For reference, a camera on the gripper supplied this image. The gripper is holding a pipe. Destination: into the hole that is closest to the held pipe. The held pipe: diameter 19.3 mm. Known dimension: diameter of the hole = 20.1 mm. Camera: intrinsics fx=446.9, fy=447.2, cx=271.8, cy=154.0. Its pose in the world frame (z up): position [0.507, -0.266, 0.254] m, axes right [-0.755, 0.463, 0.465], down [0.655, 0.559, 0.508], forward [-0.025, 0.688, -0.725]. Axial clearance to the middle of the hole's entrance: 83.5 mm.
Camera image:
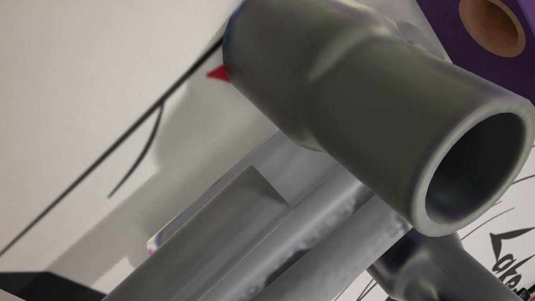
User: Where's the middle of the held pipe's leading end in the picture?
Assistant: x=272, y=187

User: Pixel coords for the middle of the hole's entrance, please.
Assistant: x=490, y=25

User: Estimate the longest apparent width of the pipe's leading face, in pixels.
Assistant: 65

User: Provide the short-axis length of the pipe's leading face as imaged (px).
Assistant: 1

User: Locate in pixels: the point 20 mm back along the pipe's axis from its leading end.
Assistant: x=222, y=233

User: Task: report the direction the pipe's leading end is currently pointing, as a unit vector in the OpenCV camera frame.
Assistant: [0.73, -0.68, 0.06]

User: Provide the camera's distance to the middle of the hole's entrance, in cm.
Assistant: 15.9 cm

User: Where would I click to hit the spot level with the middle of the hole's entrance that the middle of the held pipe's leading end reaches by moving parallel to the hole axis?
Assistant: x=481, y=5

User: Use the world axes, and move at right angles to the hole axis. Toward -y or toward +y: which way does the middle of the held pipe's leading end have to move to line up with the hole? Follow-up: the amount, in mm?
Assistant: 7.2 mm +y

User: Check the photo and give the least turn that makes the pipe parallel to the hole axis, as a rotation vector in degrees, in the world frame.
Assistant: [0, 3, 0]

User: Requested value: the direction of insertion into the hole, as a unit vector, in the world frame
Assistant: [-1.00, 0.00, 0.00]

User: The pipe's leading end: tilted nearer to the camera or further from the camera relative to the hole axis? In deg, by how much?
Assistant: 2° further

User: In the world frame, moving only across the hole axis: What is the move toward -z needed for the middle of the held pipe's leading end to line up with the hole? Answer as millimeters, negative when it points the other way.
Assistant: -2.3

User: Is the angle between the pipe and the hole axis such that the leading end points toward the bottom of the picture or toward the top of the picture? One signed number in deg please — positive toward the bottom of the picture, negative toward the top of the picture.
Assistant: -2

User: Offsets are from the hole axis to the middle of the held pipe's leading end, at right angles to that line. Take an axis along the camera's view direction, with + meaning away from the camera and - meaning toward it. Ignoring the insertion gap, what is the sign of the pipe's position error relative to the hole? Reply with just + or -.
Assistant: -

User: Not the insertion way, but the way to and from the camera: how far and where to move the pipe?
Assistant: 3.8 mm farther from the camera
